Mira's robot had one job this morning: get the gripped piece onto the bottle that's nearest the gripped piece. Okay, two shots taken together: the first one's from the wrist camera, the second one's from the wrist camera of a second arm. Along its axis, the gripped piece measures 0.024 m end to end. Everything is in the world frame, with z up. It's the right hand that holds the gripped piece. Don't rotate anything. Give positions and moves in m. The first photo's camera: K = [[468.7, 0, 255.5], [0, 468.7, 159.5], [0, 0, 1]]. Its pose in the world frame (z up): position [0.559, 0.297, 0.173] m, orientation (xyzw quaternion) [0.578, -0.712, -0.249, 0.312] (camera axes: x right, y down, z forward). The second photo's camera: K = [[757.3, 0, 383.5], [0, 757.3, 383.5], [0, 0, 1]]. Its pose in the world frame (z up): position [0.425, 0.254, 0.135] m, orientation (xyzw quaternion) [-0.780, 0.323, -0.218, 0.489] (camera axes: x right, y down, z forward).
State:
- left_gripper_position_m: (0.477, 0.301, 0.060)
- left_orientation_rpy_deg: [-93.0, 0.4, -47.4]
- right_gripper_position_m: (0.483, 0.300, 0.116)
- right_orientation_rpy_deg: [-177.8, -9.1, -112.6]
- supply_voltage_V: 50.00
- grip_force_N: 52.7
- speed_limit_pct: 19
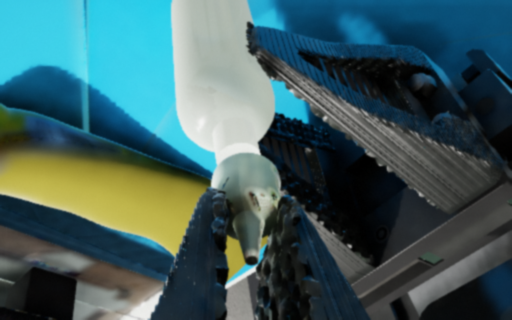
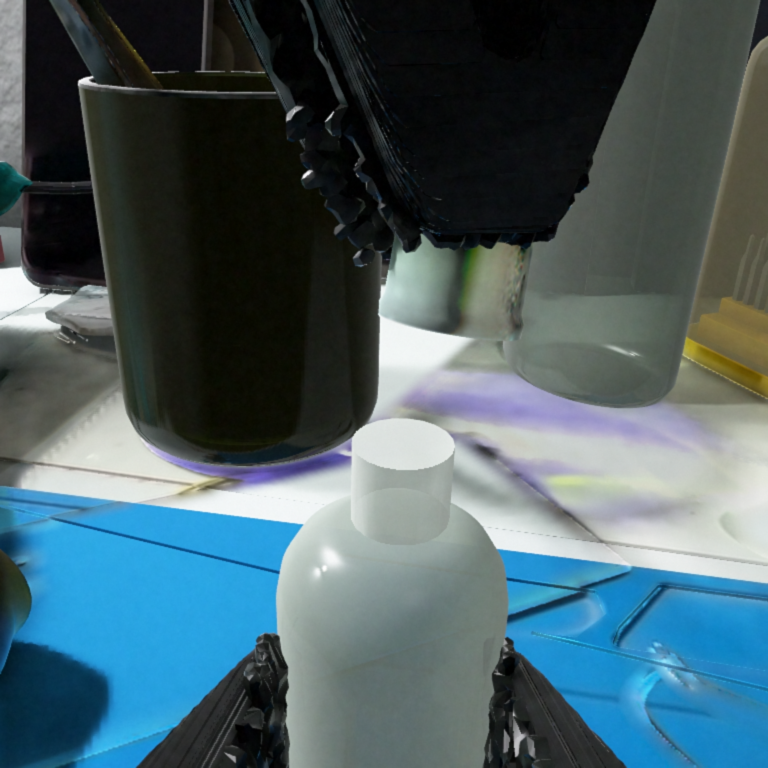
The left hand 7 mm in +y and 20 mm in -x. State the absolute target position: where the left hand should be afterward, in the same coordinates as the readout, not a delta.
(0.457, 0.308, 0.060)
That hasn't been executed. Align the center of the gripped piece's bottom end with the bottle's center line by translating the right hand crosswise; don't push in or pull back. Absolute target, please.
(0.478, 0.301, 0.116)
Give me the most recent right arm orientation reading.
[-177.8, -9.1, -112.6]
